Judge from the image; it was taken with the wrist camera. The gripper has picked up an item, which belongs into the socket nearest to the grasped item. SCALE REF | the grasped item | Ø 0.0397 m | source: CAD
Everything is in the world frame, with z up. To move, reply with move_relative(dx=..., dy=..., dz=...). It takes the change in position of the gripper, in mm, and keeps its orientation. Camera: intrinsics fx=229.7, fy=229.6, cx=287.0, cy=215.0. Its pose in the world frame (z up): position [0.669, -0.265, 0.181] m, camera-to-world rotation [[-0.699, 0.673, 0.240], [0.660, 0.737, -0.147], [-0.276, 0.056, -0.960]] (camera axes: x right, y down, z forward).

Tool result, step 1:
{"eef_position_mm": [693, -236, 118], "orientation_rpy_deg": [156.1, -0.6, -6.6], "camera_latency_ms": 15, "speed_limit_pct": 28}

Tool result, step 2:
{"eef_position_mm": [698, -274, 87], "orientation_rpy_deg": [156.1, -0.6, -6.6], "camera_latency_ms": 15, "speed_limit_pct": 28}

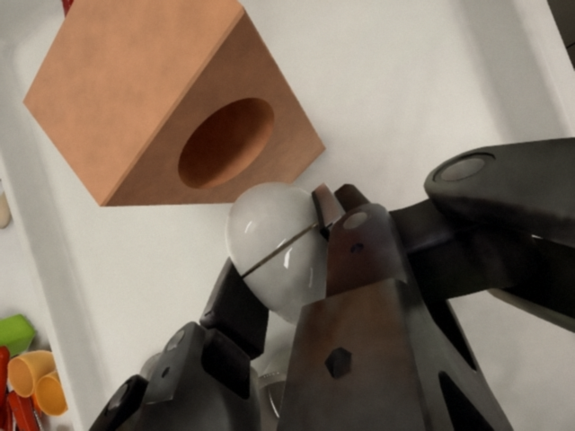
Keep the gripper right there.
move_relative(dx=0, dy=0, dz=0)
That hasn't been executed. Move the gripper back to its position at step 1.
move_relative(dx=-5, dy=38, dz=31)
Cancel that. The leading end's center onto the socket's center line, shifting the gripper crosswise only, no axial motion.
move_relative(dx=-9, dy=0, dz=8)
